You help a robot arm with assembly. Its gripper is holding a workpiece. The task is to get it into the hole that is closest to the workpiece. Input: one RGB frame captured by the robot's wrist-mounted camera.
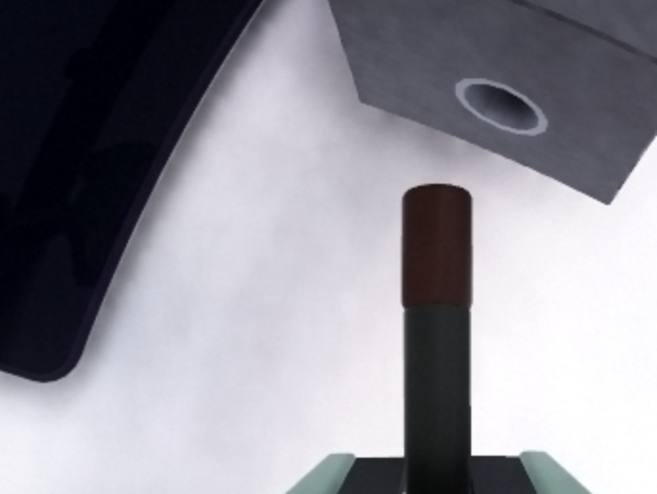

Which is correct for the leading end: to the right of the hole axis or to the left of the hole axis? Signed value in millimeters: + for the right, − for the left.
-2.2

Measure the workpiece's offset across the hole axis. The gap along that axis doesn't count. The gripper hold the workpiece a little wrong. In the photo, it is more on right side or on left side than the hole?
Left side
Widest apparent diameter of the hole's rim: 81 px
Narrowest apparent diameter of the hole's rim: 33 px
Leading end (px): x=437, y=192
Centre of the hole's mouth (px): x=500, y=107
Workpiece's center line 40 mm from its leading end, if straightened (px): x=326, y=413

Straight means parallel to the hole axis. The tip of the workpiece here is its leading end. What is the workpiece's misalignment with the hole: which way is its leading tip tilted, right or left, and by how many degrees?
Left, 25 degrees
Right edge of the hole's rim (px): x=537, y=126
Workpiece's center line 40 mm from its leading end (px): x=437, y=436
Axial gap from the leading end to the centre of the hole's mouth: 19.0 mm
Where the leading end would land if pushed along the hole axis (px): x=488, y=101
